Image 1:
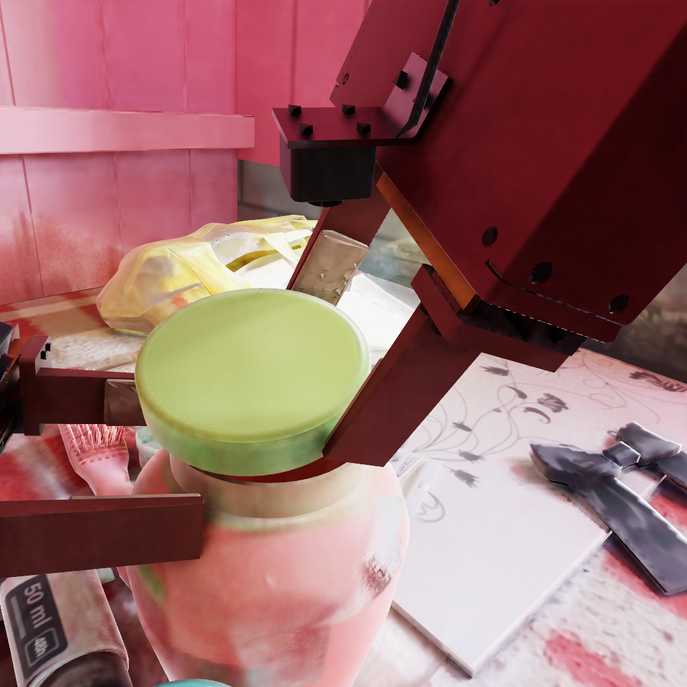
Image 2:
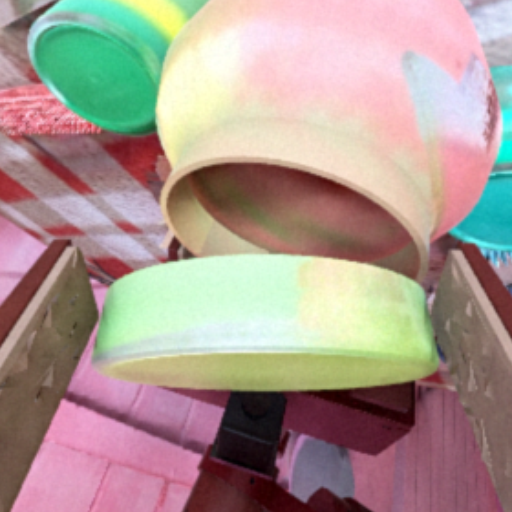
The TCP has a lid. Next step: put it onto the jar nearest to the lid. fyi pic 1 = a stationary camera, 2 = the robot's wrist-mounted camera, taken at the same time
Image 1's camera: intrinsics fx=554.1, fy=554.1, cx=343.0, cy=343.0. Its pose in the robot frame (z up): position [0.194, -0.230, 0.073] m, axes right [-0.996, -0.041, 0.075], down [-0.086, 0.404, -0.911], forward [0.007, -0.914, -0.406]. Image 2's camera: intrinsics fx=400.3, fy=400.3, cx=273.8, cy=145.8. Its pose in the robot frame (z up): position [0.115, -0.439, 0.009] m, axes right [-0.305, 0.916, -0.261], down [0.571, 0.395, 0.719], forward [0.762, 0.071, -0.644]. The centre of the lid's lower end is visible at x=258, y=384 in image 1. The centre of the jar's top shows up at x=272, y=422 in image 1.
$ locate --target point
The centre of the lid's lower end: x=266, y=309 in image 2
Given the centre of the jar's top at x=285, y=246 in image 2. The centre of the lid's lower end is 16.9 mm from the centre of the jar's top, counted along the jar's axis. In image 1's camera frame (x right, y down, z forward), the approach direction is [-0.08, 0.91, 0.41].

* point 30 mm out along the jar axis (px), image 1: x=274, y=353
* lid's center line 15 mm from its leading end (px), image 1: x=255, y=354
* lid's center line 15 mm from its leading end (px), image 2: x=266, y=371
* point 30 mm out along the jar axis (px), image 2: x=255, y=354
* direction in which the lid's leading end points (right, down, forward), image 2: [0.00, -0.81, 0.58]
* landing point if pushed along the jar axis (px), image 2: x=281, y=254
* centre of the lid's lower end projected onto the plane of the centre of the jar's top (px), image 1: x=257, y=422
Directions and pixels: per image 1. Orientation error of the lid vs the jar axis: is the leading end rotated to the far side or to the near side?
far side
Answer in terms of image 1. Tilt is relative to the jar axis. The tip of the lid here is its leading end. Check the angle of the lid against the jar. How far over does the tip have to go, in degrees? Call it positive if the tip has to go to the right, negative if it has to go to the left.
-4°
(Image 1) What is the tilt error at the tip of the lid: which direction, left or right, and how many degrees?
Right, 4°
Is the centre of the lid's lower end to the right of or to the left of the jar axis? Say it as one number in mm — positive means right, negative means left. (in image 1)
-5.7
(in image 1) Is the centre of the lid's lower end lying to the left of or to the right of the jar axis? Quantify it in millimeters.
left, 5.7 mm
